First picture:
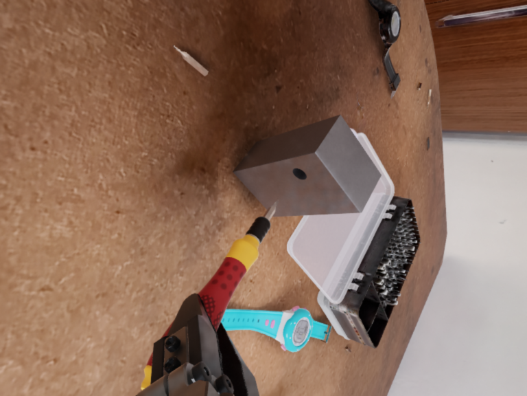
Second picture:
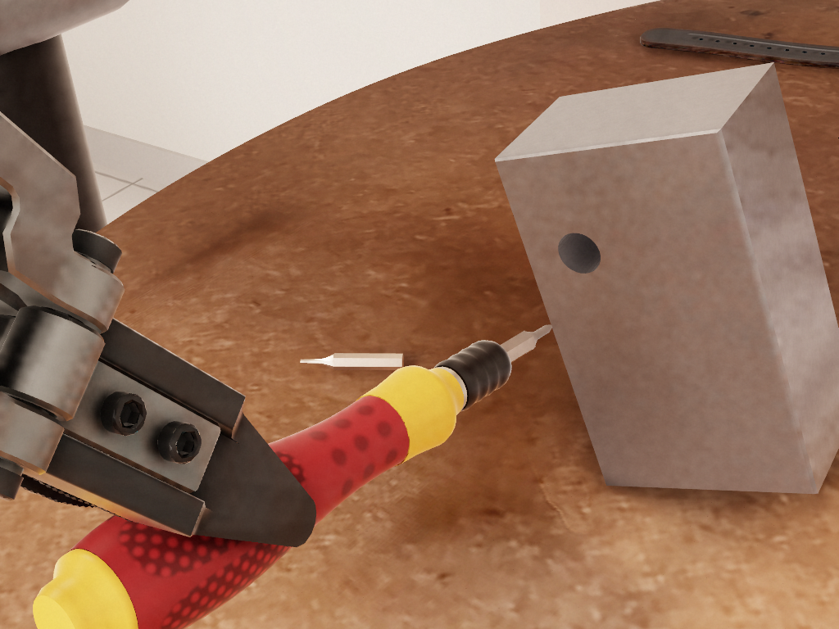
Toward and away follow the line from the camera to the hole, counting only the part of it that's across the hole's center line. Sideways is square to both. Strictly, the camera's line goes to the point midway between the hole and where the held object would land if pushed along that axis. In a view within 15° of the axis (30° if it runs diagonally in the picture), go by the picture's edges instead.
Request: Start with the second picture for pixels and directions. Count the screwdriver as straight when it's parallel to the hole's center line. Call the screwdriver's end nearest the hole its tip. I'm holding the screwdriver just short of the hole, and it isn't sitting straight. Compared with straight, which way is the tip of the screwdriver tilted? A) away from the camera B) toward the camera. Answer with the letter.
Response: A

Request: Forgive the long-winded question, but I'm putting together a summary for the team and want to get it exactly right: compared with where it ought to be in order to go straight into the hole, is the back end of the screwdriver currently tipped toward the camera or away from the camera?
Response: Toward

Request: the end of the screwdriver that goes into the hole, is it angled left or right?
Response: right

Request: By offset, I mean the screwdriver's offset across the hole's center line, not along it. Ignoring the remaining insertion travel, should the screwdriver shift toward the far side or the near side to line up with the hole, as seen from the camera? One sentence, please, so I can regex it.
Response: It should shift toward the near side.

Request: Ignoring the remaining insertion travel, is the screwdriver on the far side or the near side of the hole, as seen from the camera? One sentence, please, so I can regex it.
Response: It is on the far side.

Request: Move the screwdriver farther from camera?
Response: No

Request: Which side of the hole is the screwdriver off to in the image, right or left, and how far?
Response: Right, 5.2 mm

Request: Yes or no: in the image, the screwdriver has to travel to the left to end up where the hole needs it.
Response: Yes
